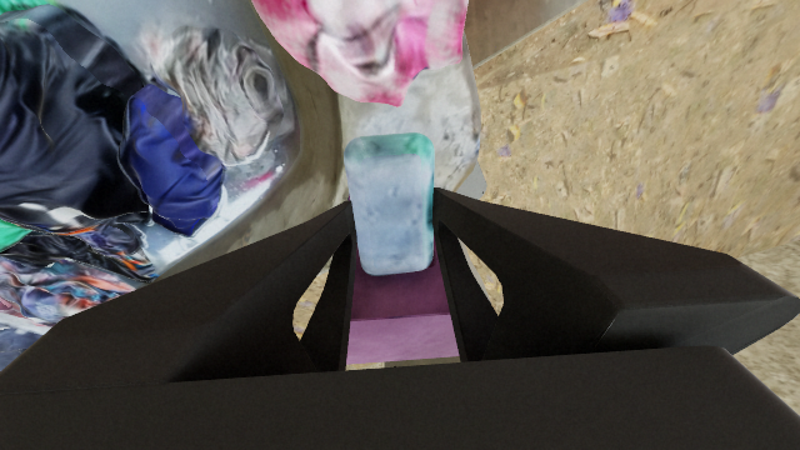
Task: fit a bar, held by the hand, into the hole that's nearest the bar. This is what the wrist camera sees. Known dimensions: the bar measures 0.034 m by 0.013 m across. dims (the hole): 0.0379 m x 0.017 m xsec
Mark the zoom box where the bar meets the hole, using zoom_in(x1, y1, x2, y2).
zoom_in(230, 100, 510, 380)
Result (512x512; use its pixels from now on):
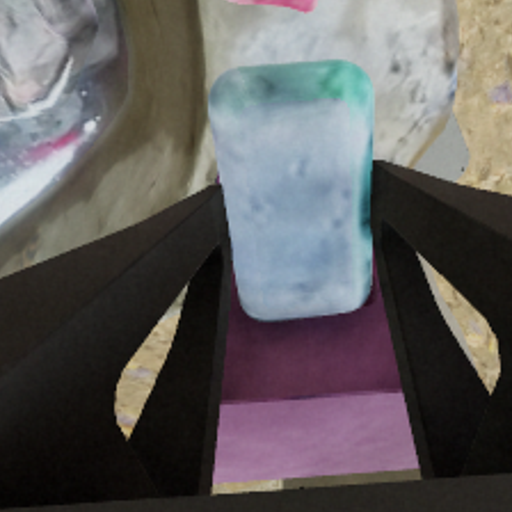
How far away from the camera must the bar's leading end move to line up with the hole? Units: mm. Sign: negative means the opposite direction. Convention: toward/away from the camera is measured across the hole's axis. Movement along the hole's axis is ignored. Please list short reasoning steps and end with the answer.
Leading end at (306, 308), hole at (311, 286)
Gap along the axis ≈ 2.2 mm
Pushed straight in, it lands at (307, 314)
Its miss has a component of 26.8 px closer to the camera
Scale that way ≈ 2.78 px/mm
Offset = 26.8 / 2.78 = 9.6 mm
So: 9.6
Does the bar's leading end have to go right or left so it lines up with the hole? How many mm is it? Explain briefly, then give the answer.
Leading end at (306, 308), hole at (311, 286)
Gap along the axis ≈ 2.2 mm
Pushed straight in, it lands at (307, 314)
Its miss has a component of 5.0 px left
Scale that way ≈ 3.58 px/mm
Offset = 5.0 / 3.58 = 1.4 mm
So: 1.4 mm right
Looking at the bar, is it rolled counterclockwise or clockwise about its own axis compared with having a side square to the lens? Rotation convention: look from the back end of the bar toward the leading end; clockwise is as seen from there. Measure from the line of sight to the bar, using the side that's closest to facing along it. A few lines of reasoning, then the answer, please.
Across its leading end, its midline runs from (253, 315) to (359, 301)
Square to the camera, that would run from (253, 312) to (359, 304)
So it's rolled about 5° counterclockwise
So: Counterclockwise
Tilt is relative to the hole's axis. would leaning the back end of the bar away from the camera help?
no
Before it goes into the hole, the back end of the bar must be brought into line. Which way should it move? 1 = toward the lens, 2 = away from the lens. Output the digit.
1
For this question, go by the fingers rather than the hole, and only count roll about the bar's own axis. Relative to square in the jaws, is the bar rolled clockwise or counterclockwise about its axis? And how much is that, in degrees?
5° counterclockwise
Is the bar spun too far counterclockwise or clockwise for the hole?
Counterclockwise
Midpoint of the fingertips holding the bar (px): (299, 197)
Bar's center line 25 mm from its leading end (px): (300, 226)
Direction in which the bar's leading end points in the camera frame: [0.05, 0.88, 0.47]
